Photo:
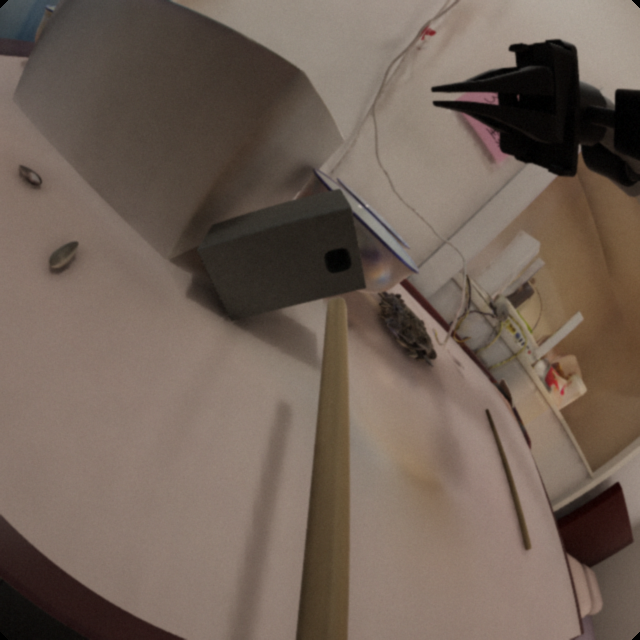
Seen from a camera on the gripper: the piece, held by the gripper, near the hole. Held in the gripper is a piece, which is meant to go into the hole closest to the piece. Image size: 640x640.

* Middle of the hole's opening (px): [338, 260]
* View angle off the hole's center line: 28 degrees
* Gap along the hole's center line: 32.1 mm
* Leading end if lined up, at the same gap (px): [349, 300]
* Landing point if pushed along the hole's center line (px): [328, 264]
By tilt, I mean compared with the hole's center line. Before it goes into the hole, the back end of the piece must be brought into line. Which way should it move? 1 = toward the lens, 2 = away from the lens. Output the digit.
2
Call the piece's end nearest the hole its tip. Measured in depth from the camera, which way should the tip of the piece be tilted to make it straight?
Toward the camera
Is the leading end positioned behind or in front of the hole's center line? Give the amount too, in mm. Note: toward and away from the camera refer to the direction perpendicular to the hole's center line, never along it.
0.4 mm behind
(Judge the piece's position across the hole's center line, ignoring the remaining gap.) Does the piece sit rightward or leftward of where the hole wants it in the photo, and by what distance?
Leftward, 4.8 mm
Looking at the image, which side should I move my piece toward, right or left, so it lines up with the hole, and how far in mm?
Right, 4.8 mm
